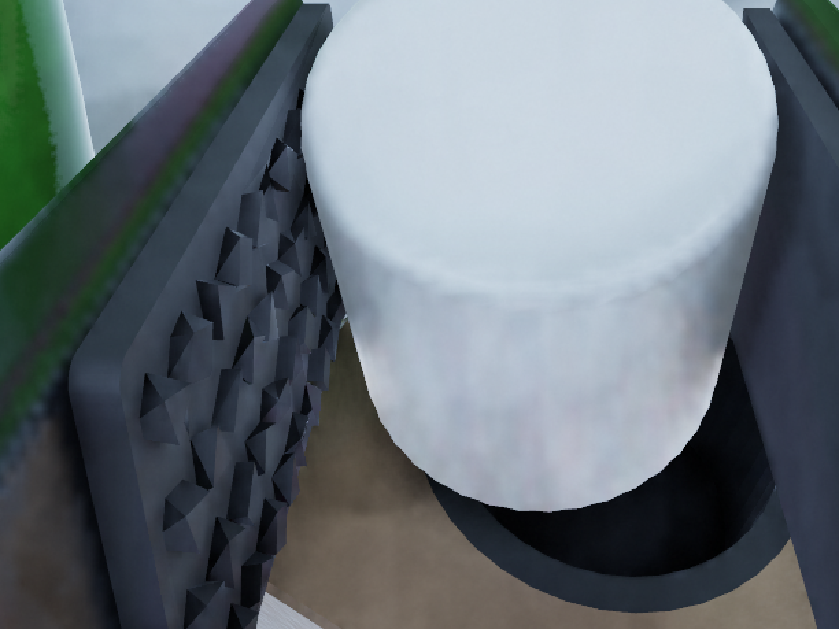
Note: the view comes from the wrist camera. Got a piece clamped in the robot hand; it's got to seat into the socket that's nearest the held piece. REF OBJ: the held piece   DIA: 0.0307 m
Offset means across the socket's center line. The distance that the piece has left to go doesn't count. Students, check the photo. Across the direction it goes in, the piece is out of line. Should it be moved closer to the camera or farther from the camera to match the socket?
Farther
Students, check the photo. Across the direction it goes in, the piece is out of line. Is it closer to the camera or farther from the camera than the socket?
Closer
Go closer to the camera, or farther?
Farther.
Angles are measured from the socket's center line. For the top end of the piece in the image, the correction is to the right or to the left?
right
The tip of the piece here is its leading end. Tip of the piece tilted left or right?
Right
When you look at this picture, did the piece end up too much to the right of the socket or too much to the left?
left
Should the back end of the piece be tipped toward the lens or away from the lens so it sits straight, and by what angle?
Away from the lens, 9°
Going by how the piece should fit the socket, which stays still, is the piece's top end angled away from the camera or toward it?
The top end is angled 9 degrees toward the camera.
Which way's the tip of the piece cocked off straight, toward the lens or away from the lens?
Away
